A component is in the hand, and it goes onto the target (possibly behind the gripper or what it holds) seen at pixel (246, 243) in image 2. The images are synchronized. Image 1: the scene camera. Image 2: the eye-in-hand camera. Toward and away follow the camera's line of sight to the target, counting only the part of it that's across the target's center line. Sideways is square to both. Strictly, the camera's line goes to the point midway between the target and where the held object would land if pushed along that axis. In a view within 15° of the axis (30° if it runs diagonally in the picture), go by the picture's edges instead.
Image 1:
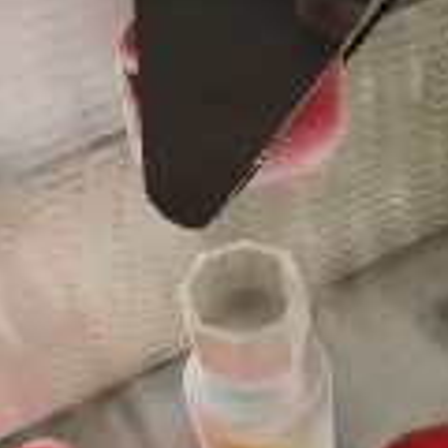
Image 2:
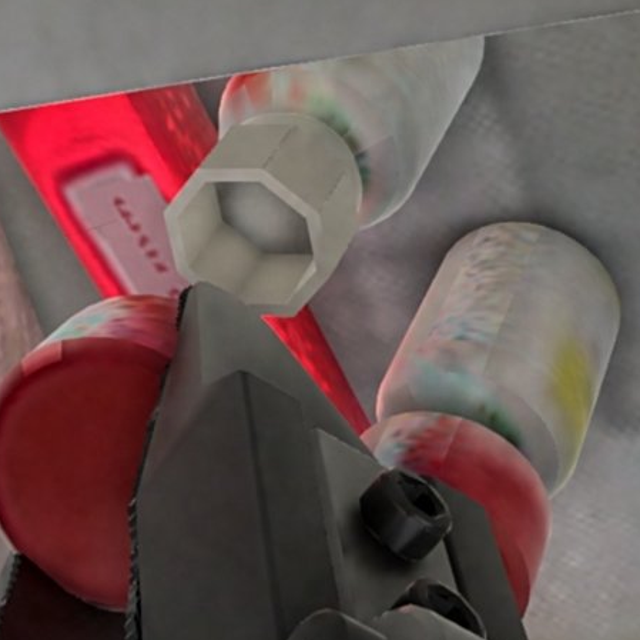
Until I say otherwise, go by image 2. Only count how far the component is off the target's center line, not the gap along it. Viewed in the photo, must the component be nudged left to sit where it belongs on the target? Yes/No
Yes

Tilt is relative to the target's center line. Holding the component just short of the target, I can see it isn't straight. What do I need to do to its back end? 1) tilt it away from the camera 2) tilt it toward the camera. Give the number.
1

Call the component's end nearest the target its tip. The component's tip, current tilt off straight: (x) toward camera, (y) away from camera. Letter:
y

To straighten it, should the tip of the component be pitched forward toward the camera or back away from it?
The tip should be pitched forward toward the camera.
